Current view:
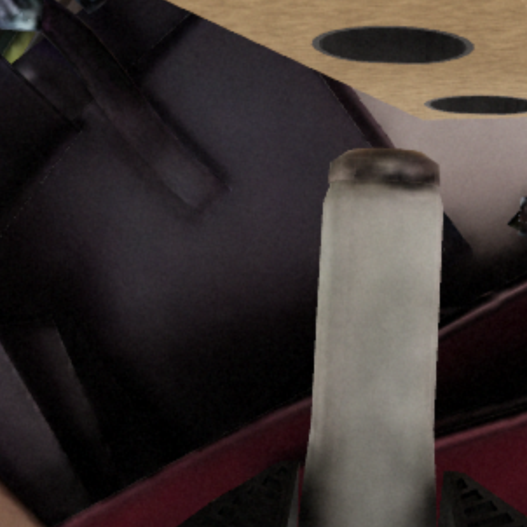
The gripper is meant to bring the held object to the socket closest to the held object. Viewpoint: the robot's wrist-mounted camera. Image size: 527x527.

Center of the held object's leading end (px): (385, 153)
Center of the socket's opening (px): (392, 47)
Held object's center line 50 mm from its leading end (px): (373, 388)
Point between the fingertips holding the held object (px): (367, 518)
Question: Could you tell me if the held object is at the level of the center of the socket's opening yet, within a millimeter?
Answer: No
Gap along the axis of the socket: 19.8 mm
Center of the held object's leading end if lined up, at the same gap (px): (385, 149)
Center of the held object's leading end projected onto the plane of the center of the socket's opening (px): (391, 54)
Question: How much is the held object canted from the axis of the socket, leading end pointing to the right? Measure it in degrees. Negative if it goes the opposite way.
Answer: -1
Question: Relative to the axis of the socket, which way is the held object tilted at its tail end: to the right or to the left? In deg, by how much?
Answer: Right, 1 degree
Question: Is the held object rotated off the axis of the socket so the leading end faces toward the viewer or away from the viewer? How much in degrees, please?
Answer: Away, 1 degree
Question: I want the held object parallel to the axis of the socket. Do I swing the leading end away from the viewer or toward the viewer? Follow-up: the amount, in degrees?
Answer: Toward, 1 degree
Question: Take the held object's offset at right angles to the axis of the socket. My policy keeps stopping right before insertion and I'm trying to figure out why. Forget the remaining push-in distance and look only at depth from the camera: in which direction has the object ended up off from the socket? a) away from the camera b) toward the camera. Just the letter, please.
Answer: a
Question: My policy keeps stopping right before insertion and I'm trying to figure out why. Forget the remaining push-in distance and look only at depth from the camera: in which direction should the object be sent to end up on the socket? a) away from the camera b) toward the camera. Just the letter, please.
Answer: b
